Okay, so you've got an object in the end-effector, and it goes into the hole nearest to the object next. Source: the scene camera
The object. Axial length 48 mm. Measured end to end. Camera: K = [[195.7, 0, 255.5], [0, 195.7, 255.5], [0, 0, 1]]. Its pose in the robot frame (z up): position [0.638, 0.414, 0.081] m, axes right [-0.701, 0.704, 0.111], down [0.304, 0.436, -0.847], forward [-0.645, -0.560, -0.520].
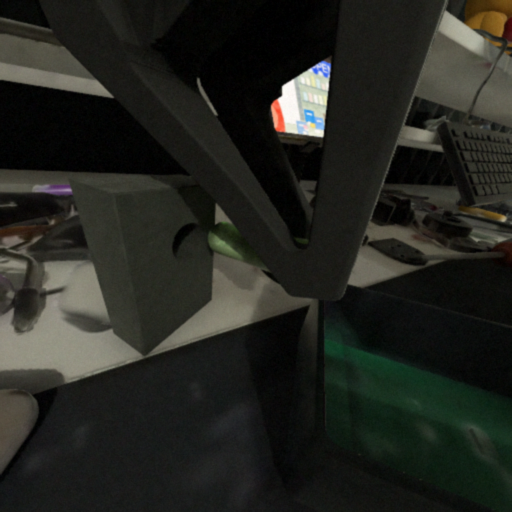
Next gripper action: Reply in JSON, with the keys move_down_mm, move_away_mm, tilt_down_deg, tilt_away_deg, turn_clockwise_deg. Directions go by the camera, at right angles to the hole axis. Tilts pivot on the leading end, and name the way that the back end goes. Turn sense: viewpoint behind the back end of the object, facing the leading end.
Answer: {"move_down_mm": 6.5, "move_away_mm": -9.4, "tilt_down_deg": 2, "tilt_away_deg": 17, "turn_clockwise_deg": 0}
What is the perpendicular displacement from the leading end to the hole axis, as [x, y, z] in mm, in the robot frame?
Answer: [11.0, 3.3, 0.0]
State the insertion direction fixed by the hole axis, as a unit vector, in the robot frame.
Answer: [0.29, -0.96, 0.00]
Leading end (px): (218, 236)
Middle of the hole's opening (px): (189, 242)
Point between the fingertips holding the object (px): (322, 282)
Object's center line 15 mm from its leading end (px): (242, 243)
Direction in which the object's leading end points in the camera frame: [-0.75, -0.25, 0.61]
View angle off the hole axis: 51 degrees
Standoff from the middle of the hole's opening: 5 mm
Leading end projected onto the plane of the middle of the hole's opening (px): (208, 232)
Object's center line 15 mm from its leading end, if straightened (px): (248, 247)
